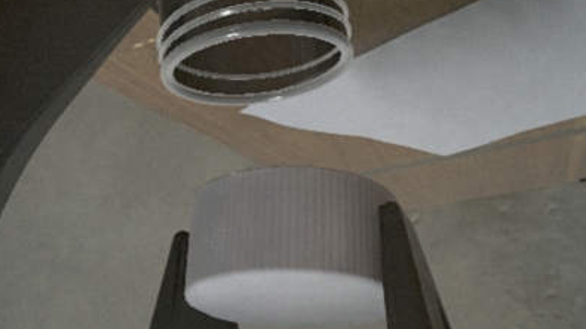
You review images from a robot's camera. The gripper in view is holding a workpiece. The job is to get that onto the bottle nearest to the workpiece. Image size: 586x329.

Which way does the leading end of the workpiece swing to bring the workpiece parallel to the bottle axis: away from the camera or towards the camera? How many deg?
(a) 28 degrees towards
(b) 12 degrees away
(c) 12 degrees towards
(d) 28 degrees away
c

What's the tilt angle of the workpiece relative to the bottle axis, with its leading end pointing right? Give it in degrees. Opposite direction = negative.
8

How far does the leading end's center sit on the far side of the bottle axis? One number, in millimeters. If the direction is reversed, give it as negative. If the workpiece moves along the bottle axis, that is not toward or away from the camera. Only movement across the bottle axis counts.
13.7

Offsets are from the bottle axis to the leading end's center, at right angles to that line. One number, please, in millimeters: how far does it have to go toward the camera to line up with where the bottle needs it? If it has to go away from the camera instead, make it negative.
+13.7 mm
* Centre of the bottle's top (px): [257, 74]
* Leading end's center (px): [289, 205]
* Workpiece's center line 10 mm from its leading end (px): [288, 258]
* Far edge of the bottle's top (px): [262, 106]
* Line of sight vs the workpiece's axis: 68 degrees
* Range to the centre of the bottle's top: 11.4 cm
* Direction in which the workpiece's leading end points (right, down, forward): [0.04, -0.89, 0.45]
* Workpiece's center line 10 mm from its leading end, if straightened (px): [296, 260]
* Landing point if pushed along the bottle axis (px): [276, 99]
